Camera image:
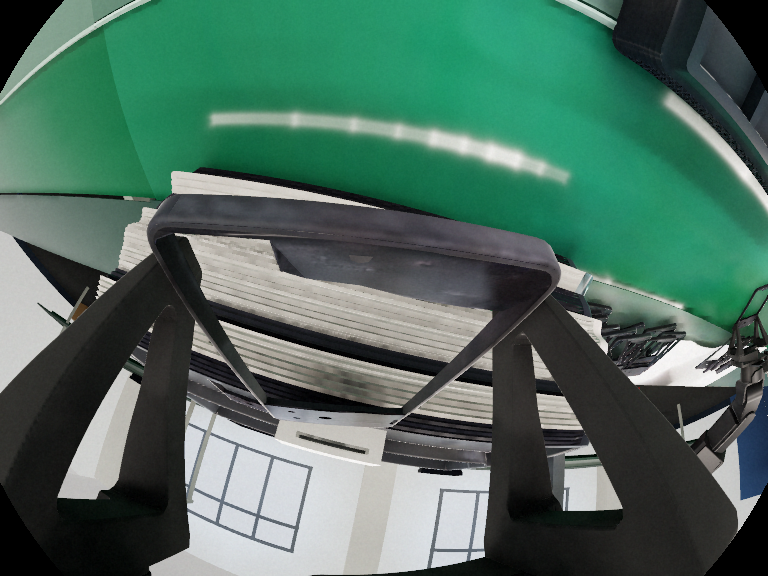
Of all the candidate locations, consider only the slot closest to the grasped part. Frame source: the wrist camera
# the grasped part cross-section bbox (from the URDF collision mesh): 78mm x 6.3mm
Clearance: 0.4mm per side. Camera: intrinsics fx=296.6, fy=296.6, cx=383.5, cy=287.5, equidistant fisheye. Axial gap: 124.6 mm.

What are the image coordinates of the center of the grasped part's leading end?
[332, 421]
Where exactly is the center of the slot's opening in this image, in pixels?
[332, 443]
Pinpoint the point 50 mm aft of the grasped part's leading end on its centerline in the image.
[335, 405]
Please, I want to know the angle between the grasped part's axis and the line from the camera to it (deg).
9°
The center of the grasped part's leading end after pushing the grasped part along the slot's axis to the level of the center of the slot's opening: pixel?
[330, 439]
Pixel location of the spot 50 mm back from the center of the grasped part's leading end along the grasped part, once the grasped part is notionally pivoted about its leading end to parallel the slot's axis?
[334, 405]
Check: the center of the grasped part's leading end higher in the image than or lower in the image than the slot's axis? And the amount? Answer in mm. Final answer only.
Higher, 4.5 mm
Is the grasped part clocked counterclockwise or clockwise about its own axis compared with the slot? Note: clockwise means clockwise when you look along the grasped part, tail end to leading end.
Counterclockwise
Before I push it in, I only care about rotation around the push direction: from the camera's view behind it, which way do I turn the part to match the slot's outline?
Clockwise
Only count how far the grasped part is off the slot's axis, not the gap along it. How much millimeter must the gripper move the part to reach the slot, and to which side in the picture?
1.8 mm to the right
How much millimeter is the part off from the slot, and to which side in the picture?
1.8 mm to the left
